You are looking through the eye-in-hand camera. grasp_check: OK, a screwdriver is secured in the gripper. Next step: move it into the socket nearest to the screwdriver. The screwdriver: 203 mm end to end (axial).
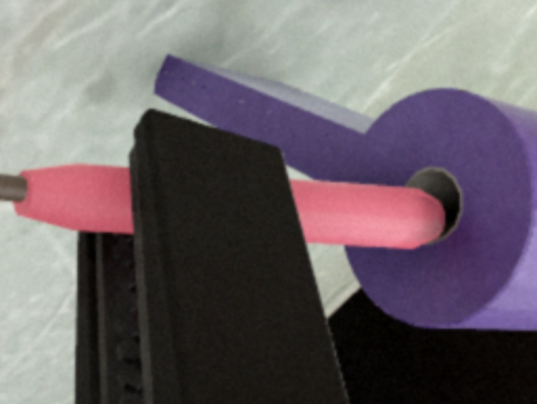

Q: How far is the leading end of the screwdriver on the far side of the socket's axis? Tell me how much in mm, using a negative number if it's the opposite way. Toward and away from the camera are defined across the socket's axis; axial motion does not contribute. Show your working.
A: Leading end at (431, 219), socket at (430, 205)
Gap along the axis ≈ 2.9 mm
Pushed straight in, it lands at (440, 221)
Its miss has a component of 12.5 px toward the camera
Scale that way ≈ 4.81 px/mm
Offset = 12.5 / 4.81 = 2.6 mm
Final answer: -2.6

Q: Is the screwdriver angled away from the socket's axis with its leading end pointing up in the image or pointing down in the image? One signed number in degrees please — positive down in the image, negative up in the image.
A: -2

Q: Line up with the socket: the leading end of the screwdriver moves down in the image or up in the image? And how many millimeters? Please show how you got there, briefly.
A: Leading end at (431, 219), socket at (430, 205)
Gap along the axis ≈ 2.9 mm
Pushed straight in, it lands at (440, 221)
Its miss has a component of 13.9 px down in the image
Scale that way ≈ 5.94 px/mm
Offset = 13.9 / 5.94 = 2.3 mm
Final answer: up, 2.3 mm

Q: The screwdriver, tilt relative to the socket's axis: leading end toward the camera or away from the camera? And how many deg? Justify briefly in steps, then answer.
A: If it were straight, the screwdriver would be seen about 36° from end-on
It's seen about 46° from end-on
Its tail end leans 46 - 36 = 10° away from the camera, so its leading end points toward the camera
Final answer: toward, 10°

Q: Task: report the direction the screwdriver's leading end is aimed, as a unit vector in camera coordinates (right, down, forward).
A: [0.75, 0.14, 0.64]

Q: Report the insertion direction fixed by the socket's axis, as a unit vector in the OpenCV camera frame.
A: [0.62, 0.17, 0.77]

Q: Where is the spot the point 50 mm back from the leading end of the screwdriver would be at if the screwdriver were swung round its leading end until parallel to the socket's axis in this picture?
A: (216, 189)

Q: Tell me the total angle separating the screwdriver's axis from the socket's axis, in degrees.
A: 11°
